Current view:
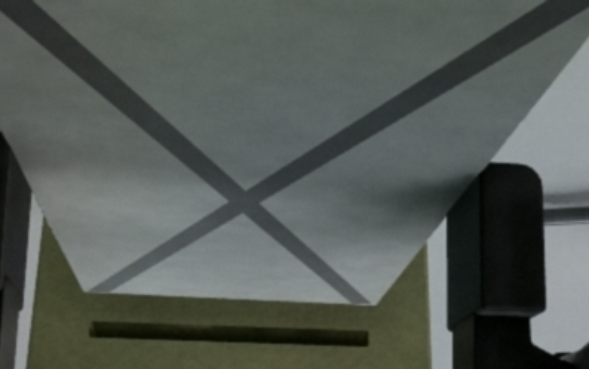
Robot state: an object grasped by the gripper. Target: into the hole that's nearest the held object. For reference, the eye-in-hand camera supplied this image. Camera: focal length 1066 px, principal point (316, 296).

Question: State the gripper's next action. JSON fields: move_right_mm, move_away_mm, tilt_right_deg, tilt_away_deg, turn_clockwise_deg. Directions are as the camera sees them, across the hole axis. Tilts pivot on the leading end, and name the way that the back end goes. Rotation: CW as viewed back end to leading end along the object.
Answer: {"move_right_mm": 0.0, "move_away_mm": -2.0, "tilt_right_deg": -1, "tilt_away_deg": 11, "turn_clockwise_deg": 0}
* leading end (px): (231, 292)
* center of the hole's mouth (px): (230, 334)
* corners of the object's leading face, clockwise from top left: (83, 279), (376, 293), (376, 305), (82, 292)
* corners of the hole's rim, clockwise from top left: (90, 321), (368, 330), (368, 346), (88, 337)
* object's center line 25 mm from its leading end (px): (235, 261)
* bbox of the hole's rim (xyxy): [88, 321, 368, 346]
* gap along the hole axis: 17.2 mm
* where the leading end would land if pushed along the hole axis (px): (230, 325)
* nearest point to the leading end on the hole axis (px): (231, 302)
